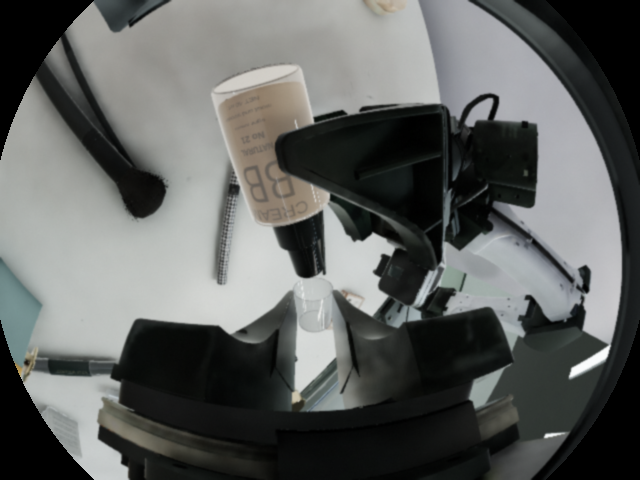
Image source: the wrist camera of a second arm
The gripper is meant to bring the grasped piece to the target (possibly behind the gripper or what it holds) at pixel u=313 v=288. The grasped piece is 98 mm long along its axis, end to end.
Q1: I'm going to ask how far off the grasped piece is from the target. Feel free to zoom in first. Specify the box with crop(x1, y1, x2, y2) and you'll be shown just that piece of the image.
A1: crop(210, 160, 390, 340)
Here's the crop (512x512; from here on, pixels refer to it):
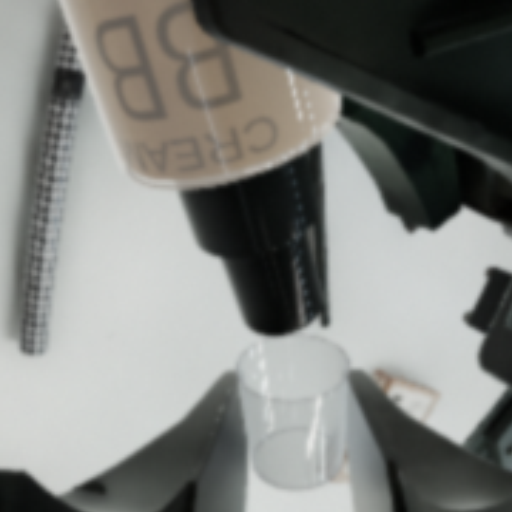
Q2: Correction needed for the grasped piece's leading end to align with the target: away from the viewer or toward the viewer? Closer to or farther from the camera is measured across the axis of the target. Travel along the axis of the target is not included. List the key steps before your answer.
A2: Leading end at [283, 310], target at [292, 364]
Gap along the axis ≈ 11.0 mm
Pushed straight in, it lands at [286, 356]
Its miss has a component of 8.4 px away from the viewer
Scale that way ≈ 2.93 px/mm
Offset = 8.4 / 2.93 = 2.9 mm
Answer: toward
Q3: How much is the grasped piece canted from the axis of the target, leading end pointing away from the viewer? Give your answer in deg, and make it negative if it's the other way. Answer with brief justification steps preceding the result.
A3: If it were straight, the grasped piece would be seen about 59° from end-on
It's seen about 52° from end-on
Its back end leans 59 - 52 = 7° toward the viewer, so its leading end points away from the viewer
Answer: 7
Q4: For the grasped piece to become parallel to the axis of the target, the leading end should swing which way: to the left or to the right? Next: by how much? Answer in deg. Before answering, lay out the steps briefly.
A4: Leading end at [283, 310]
50 mm back along its center line: [210, 63]
If it were straight, that would be at [271, 46]
The difference has a component of 60.4 px to the left
At about 6.27 px/mm, that's 60.4 / 6.27 = 9.6 mm
Its back end leans asin(9.6 / 50) = 11° that way, so its leading end points to the right
Answer: 11° left
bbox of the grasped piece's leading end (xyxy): [243, 284, 325, 339]
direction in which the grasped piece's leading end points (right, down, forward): [0.21, 0.82, 0.53]
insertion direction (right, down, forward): [0.02, 0.91, 0.41]
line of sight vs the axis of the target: 54°
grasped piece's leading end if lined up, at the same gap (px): [290, 318]
